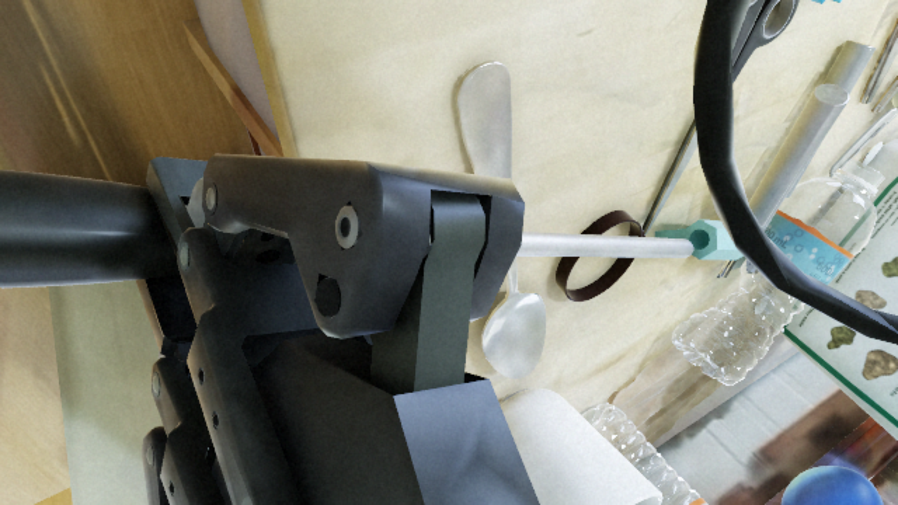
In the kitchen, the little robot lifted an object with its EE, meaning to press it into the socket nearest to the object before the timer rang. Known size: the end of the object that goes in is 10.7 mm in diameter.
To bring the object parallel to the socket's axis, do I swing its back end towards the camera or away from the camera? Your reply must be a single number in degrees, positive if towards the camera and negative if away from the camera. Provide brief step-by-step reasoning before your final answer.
Leading end at (686, 248)
50 mm back along its center line: (635, 247)
If it were straight, that would be at (637, 247)
The difference has a component of 1.4 px away from the camera
At about 1.76 px/mm, that's 1.4 / 1.76 = 0.8 mm
Its back end leans asin(0.8 / 50) = 1° that way, so its leading end points towards the camera
So: 1
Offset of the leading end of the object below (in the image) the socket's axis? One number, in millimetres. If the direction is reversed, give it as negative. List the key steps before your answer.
Leading end at (686, 248), socket at (699, 239)
Gap along the axis ≈ 14.7 mm
Pushed straight in, it lands at (698, 249)
Its miss has a component of 9.5 px down in the image
Scale that way ≈ 1.72 px/mm
Offset = 9.5 / 1.72 = 5.5 mm
So: 5.5
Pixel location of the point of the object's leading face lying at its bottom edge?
(685, 257)
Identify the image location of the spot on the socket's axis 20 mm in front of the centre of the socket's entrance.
(682, 238)
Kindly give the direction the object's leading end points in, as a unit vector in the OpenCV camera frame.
[0.78, 0.01, 0.63]
